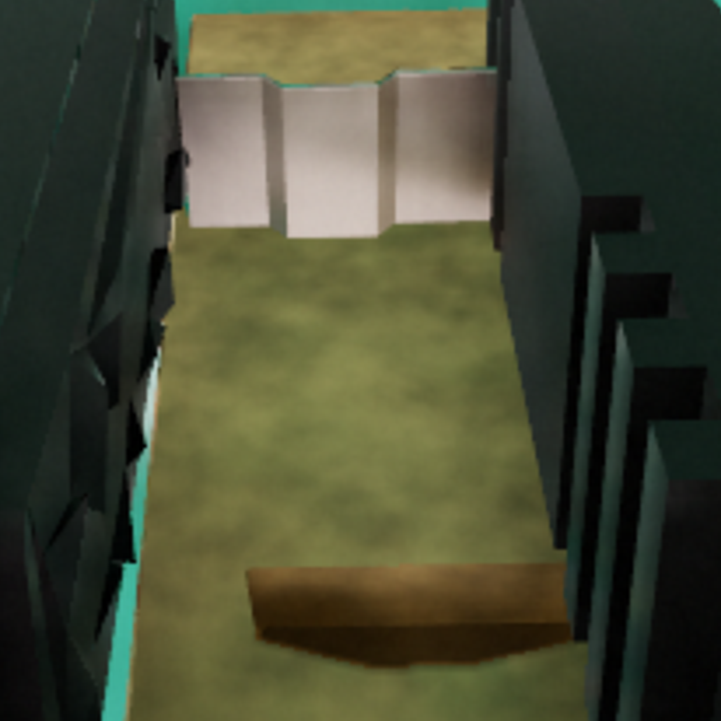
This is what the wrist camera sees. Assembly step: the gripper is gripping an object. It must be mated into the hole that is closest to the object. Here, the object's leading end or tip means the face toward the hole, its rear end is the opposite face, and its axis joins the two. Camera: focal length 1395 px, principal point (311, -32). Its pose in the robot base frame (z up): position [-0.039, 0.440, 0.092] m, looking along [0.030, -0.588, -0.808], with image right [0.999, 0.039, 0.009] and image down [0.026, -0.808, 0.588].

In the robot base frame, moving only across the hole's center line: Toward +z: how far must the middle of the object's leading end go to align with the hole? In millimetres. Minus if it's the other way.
12.0

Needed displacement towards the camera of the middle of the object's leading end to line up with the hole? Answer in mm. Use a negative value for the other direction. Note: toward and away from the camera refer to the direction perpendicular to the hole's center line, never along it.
11.6

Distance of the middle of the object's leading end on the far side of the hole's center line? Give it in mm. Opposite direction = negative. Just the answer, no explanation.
11.6

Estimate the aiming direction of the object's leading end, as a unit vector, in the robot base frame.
[0.06, -1.00, 0.00]

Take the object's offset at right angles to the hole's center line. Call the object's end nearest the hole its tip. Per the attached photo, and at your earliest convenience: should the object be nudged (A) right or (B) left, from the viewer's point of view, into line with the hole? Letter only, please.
A

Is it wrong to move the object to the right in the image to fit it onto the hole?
No

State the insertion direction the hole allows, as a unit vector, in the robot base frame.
[0.06, -1.00, 0.00]

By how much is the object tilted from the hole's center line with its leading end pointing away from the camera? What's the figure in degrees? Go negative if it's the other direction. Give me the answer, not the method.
0
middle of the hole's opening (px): (430, 613)
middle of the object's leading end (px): (346, 215)
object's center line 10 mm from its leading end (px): (344, 69)
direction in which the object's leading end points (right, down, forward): [0.02, 0.81, 0.59]
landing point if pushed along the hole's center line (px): (346, 422)
